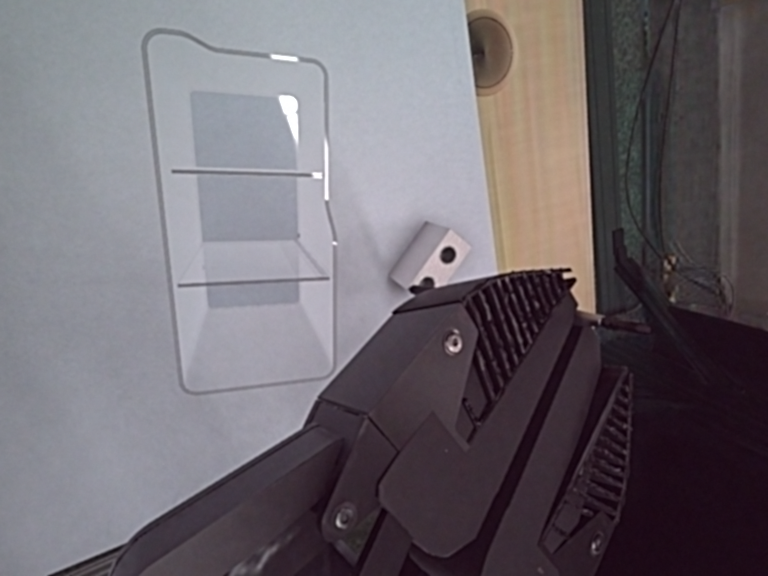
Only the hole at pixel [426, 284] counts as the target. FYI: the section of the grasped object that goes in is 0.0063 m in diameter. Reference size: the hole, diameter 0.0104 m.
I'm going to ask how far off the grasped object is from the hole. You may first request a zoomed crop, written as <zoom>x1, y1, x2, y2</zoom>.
<zoom>350, 220, 450, 320</zoom>
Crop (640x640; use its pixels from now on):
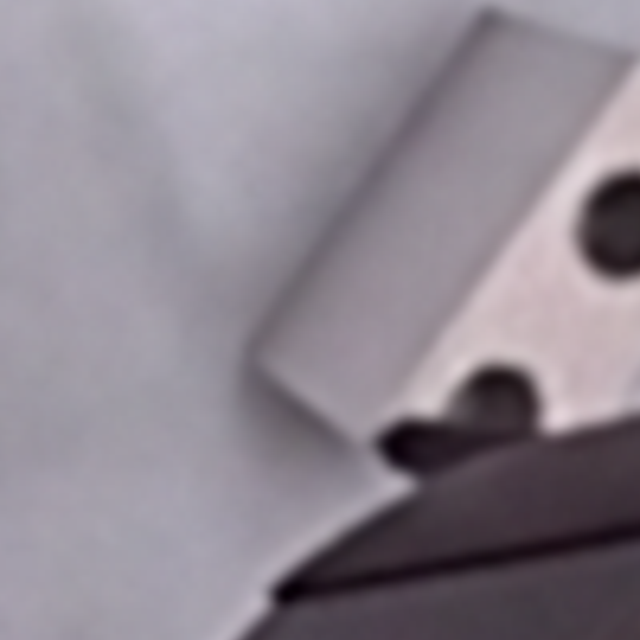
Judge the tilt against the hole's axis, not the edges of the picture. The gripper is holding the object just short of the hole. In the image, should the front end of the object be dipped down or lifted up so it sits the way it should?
up
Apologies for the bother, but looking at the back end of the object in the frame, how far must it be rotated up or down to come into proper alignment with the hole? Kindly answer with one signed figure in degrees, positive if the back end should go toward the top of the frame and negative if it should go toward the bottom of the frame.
-12°
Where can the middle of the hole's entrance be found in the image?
(491, 415)
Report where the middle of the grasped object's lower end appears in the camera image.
(394, 444)
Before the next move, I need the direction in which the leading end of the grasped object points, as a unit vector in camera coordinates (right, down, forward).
[-0.34, -0.07, 0.94]
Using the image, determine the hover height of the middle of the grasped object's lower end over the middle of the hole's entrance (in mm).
0.7 mm
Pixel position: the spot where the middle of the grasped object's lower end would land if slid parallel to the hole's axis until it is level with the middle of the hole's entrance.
(392, 442)
